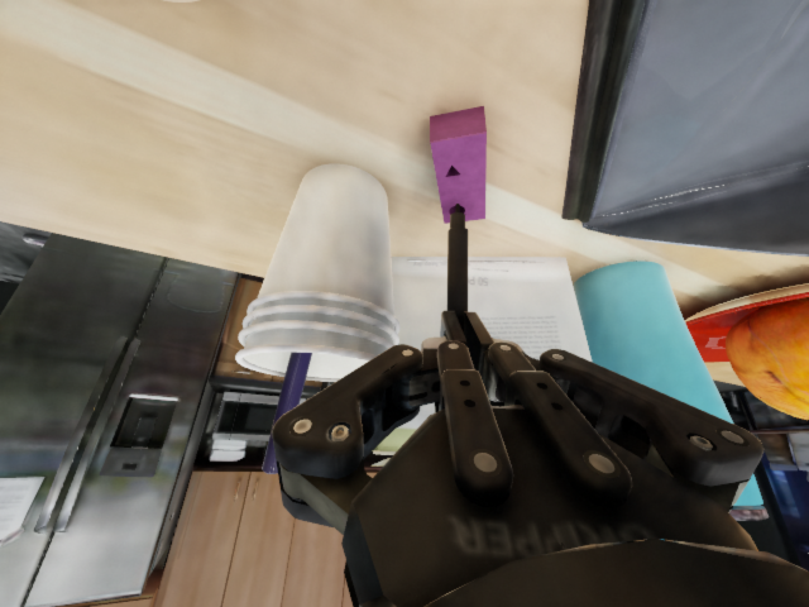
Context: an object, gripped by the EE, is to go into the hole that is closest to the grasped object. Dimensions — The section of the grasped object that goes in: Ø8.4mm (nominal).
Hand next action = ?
Tilt the object's back end 2.8° right and 17.0° to the near side, pivoting on its leading end. Move the object 0.6 mm left and 9.4 mm to the far side. Then push it straight in.
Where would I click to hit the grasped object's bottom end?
[457, 203]
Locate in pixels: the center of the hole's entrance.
[456, 210]
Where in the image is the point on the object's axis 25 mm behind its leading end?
[457, 246]
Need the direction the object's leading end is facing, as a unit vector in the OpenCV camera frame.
[0.03, -0.99, 0.11]
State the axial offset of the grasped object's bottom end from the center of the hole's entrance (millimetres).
2.9 mm
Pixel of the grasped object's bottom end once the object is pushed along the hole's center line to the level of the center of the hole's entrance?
[457, 199]
